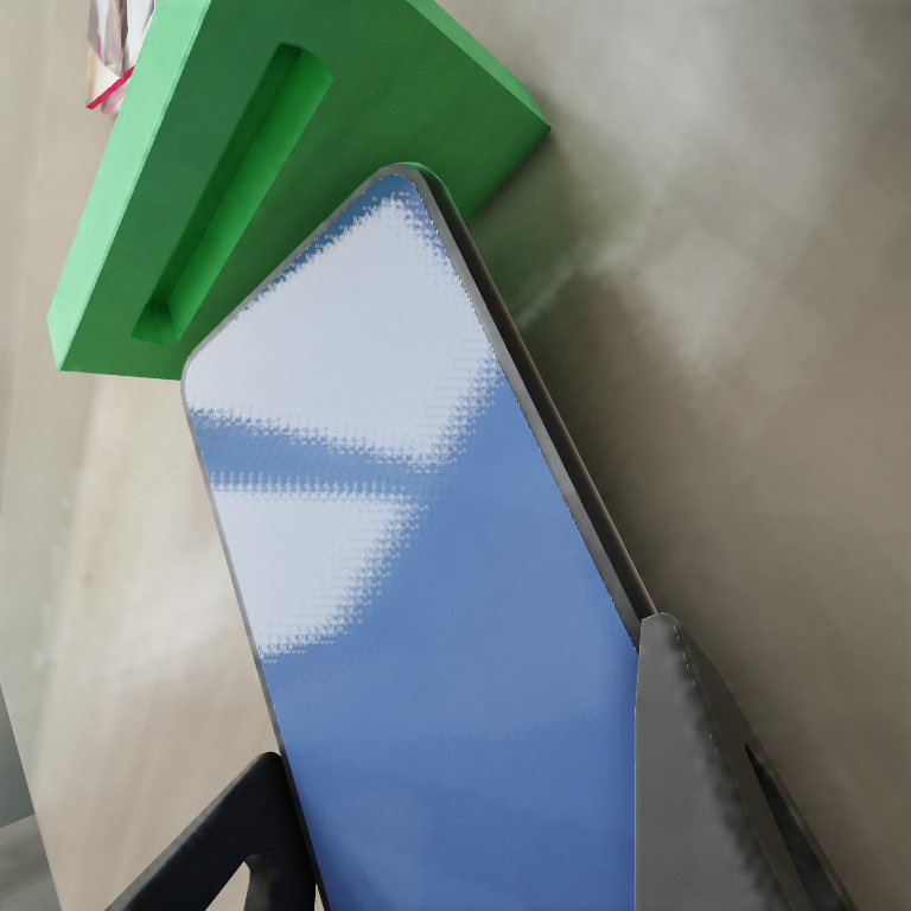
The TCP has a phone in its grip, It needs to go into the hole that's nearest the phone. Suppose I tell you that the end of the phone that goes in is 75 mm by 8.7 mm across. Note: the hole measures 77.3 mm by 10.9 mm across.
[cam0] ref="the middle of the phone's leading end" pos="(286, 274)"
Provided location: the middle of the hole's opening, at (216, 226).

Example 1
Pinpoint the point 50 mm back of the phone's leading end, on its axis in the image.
(367, 494)
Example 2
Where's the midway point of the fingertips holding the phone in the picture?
(446, 717)
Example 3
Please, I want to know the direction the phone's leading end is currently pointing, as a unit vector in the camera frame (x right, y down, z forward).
[-0.38, -0.89, 0.27]
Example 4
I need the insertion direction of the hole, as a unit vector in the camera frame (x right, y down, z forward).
[-0.39, -0.87, 0.30]
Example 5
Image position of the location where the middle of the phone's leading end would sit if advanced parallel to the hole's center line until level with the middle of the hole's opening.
(268, 225)
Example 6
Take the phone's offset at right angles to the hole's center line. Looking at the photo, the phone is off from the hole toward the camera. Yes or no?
No
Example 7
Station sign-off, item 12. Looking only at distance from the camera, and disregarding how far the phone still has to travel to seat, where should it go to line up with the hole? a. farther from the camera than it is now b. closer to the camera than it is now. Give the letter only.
b
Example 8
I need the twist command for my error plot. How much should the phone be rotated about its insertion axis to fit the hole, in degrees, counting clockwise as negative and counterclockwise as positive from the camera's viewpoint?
10°
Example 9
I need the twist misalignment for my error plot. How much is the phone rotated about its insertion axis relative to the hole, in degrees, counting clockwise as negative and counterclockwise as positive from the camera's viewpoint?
-10°
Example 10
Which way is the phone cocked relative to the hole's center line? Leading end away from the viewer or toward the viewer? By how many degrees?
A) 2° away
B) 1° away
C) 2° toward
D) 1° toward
C
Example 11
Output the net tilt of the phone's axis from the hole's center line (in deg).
2°
